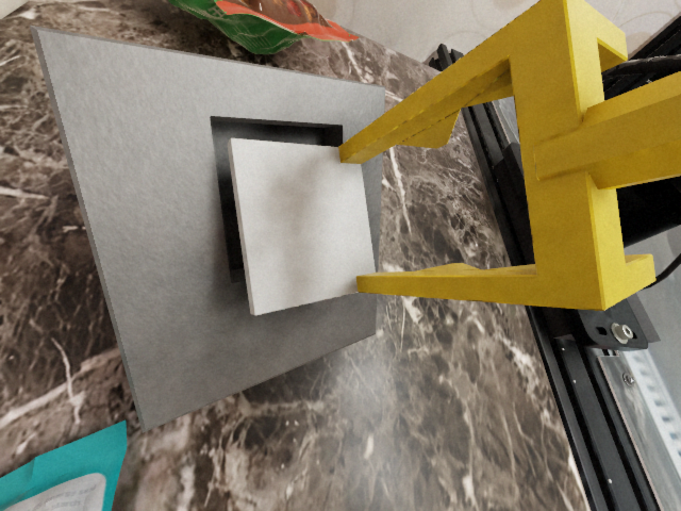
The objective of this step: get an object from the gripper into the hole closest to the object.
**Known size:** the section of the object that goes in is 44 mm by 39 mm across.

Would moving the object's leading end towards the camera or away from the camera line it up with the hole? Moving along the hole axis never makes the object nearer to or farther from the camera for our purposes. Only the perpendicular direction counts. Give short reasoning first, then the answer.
Leading end at (307, 224), hole at (289, 201)
Gap along the axis ≈ 10.2 mm
Pushed straight in, it lands at (291, 218)
Its miss has a component of 7.4 px away from the camera
Scale that way ≈ 2.91 px/mm
Offset = 7.4 / 2.91 = 2.5 mm
Final answer: Towards

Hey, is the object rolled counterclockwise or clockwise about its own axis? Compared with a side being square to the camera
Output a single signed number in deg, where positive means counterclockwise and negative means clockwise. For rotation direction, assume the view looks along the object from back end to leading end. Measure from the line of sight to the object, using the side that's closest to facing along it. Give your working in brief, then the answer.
Across its leading end, its midline runs from (297, 148) to (317, 299)
Square to the camera, that would run from (279, 149) to (332, 293)
So it's rolled about 14° clockwise
Final answer: -14

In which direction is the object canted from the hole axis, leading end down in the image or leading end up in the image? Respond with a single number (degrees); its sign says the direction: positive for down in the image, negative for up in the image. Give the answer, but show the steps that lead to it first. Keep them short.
Leading end at (307, 224)
50 mm back along its center line: (452, 172)
If it were straight, that would be at (458, 279)
The difference has a component of 98.7 px up in the image
At about 6.67 px/mm, that's 98.7 / 6.67 = 14.8 mm
Its back end leans asin(14.8 / 50) = 17° that way, so its leading end points down in the image
Final answer: 17

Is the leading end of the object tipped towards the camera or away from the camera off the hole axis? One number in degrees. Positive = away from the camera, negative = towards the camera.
8

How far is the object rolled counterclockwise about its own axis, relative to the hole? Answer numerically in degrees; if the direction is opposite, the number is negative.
-3

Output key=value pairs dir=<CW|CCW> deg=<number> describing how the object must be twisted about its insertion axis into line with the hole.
dir=CCW deg=3

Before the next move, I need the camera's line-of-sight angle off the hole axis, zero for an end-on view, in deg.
26°

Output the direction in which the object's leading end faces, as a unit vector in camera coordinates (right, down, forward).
[-0.52, 0.06, 0.85]

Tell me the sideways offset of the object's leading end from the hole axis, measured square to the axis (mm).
5.6 mm
